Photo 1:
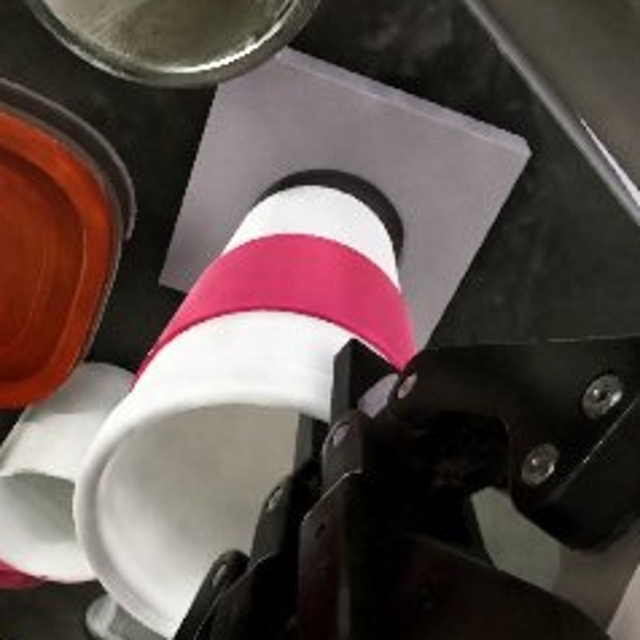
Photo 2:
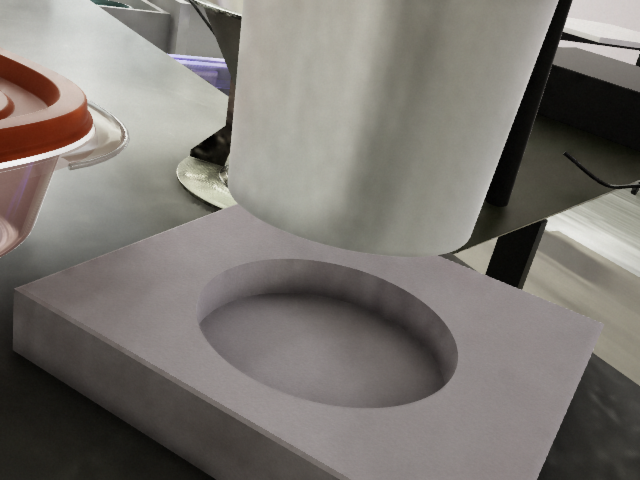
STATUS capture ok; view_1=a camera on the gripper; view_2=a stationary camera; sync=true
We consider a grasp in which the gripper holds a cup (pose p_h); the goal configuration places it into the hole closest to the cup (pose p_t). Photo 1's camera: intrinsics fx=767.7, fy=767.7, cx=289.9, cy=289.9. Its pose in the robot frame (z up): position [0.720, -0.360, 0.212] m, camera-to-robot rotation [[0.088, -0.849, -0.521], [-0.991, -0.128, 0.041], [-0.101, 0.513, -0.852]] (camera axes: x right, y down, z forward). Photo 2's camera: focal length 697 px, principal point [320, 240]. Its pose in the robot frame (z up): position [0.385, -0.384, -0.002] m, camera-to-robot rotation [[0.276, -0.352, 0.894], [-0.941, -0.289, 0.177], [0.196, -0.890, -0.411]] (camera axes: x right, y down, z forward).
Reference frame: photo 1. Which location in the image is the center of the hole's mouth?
[323, 244]
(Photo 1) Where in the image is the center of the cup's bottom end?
[313, 260]
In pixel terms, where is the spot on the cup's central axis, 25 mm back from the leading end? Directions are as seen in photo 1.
[307, 287]
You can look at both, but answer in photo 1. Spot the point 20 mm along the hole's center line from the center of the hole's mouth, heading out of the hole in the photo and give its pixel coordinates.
[320, 265]
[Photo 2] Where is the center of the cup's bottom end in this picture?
[348, 208]
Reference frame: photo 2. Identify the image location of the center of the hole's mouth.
[328, 321]
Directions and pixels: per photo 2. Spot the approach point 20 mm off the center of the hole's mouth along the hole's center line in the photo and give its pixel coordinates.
[343, 259]
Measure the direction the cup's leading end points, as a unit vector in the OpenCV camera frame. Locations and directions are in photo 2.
[-0.20, 0.92, 0.35]
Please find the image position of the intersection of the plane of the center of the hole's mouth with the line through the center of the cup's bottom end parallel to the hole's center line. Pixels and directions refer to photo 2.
[325, 305]
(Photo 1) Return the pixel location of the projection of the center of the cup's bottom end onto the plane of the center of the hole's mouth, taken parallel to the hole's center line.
[318, 228]
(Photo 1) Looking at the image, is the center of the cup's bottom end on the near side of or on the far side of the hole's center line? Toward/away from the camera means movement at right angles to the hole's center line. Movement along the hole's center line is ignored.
Near side
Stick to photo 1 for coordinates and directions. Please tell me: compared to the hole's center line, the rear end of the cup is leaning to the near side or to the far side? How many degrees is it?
4 deg to the near side
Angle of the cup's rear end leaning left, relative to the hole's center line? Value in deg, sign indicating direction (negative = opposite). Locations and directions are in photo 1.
+1
